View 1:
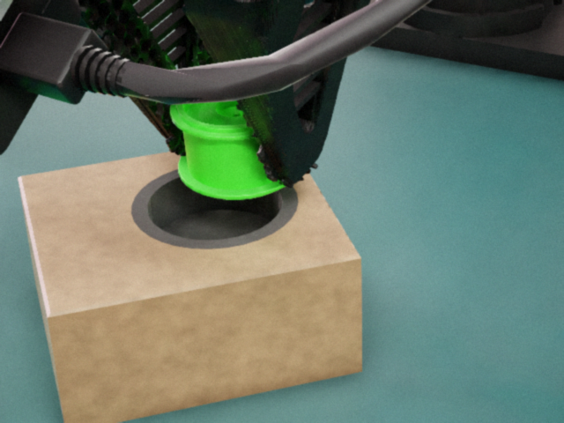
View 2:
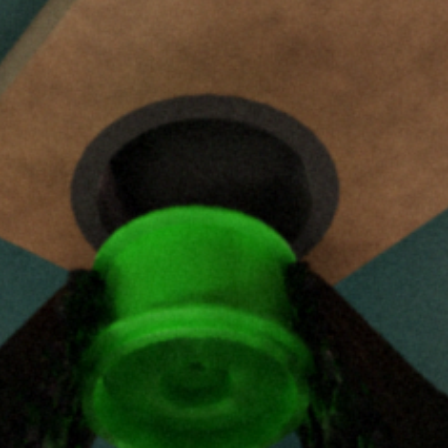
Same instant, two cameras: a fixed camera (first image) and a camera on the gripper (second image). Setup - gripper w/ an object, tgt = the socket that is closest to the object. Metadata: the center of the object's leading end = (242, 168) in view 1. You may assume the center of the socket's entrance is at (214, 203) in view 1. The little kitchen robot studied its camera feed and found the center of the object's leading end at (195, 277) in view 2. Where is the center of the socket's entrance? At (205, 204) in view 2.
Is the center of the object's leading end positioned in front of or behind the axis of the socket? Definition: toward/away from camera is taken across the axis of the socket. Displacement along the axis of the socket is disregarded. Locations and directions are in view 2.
behind

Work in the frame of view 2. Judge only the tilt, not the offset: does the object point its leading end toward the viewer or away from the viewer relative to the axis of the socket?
away

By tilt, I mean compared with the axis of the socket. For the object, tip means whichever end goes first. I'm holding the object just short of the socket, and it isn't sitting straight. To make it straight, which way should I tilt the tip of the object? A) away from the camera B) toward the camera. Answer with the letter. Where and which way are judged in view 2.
B

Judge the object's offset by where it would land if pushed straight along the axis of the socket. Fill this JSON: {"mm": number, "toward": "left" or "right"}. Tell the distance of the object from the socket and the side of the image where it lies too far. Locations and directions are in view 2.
{"mm": 1.9, "toward": "left"}

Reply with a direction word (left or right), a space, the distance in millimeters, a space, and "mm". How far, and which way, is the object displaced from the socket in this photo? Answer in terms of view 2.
left 1.9 mm
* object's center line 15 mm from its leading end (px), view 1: (237, 120)
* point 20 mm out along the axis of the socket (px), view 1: (209, 137)
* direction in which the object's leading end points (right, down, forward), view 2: [-0.03, -0.49, 0.87]
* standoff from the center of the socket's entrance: 6.1 mm
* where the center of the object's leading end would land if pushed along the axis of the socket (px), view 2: (195, 248)
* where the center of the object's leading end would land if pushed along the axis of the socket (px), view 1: (243, 187)

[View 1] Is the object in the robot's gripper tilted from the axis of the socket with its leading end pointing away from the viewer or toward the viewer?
away

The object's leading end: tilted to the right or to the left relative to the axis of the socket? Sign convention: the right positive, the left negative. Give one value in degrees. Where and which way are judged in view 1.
+2
